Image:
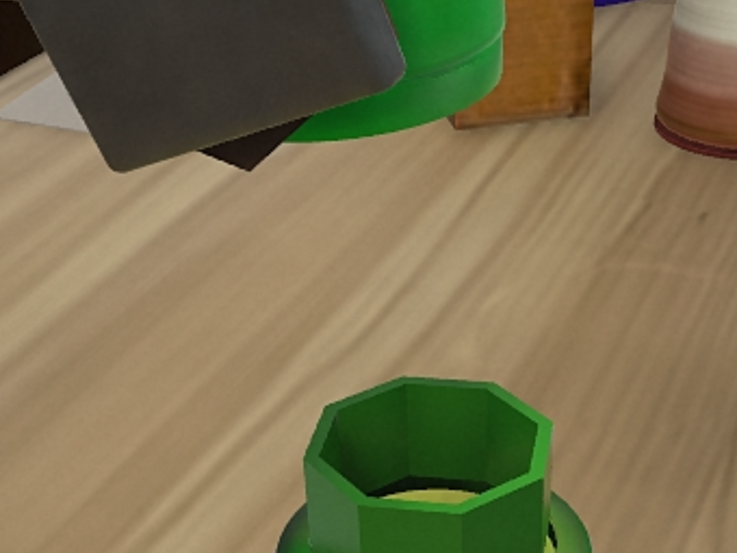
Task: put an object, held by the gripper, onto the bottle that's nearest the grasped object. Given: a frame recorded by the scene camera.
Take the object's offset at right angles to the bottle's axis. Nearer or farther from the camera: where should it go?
nearer
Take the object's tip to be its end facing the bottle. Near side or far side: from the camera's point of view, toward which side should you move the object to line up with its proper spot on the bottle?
Near side
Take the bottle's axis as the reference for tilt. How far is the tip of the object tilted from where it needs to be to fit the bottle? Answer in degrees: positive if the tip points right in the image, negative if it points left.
+3°
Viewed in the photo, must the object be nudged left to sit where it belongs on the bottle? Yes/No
No
